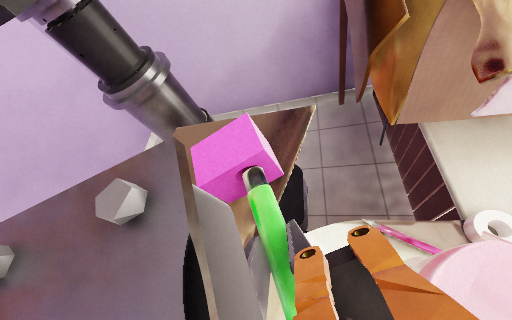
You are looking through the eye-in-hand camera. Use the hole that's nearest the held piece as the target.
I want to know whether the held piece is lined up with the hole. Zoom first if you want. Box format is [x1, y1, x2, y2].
[190, 130, 310, 250]
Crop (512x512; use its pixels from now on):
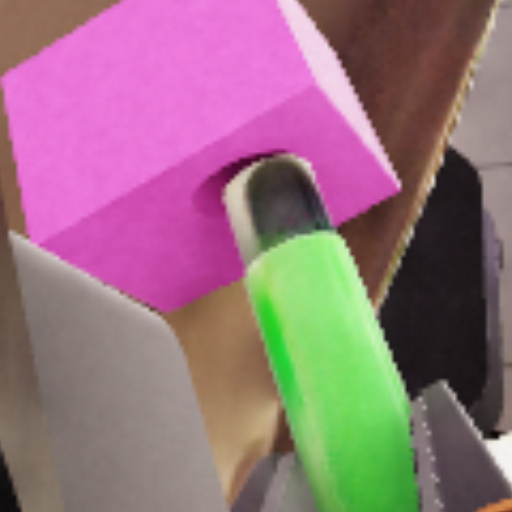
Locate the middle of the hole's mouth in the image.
[246, 184]
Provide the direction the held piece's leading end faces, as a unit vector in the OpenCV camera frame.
[-0.29, -0.75, 0.59]
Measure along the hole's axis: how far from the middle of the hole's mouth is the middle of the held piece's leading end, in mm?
1 mm
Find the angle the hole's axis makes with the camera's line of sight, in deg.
57
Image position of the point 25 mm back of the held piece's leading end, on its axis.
[301, 280]
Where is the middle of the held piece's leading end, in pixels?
[263, 176]
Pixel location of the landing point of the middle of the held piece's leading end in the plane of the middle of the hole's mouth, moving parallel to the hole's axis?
[262, 173]
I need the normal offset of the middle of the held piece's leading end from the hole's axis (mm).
4
